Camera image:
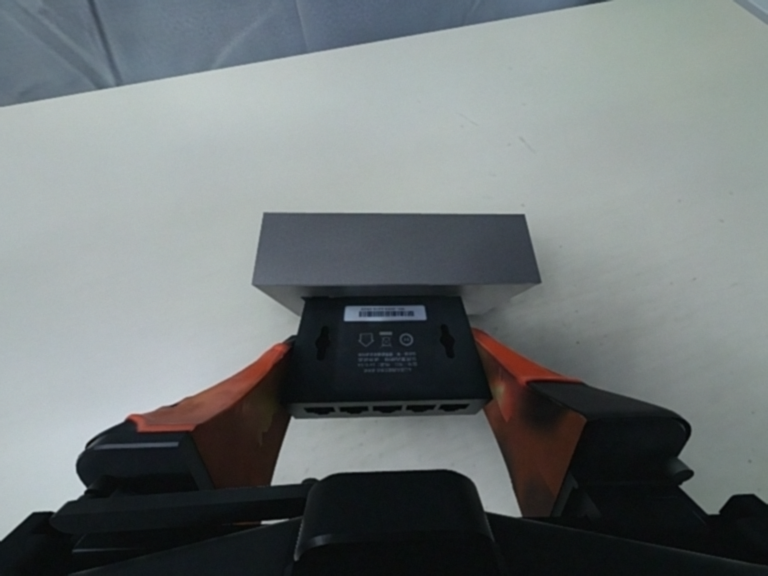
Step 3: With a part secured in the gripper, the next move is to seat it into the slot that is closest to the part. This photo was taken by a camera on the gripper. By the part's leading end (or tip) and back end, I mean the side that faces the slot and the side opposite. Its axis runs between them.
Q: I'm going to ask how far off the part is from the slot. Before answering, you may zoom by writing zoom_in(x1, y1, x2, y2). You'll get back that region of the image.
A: zoom_in(240, 170, 570, 500)
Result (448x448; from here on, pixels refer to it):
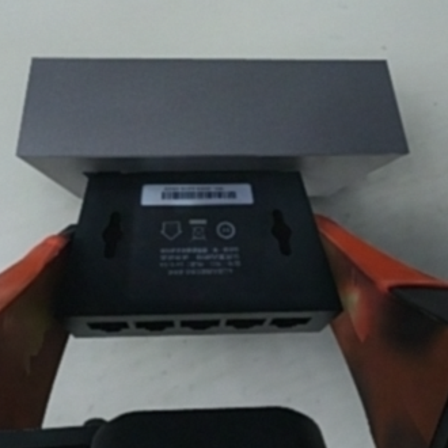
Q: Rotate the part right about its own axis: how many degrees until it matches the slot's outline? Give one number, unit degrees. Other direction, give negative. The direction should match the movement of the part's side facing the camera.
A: 1
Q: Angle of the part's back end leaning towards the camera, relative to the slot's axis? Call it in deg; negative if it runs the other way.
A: 23
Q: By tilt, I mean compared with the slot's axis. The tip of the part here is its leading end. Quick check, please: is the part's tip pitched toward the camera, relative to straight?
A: No
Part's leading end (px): [195, 189]
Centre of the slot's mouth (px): [188, 178]
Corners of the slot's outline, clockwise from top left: [81, 171], [294, 169], [277, 184], [96, 186]
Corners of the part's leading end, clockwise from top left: [89, 173], [299, 171], [286, 204], [101, 206]
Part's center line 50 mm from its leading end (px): [199, 318]
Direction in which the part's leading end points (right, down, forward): [-0.03, -0.74, 0.67]
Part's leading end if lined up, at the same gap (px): [188, 190]
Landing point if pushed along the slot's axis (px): [195, 178]
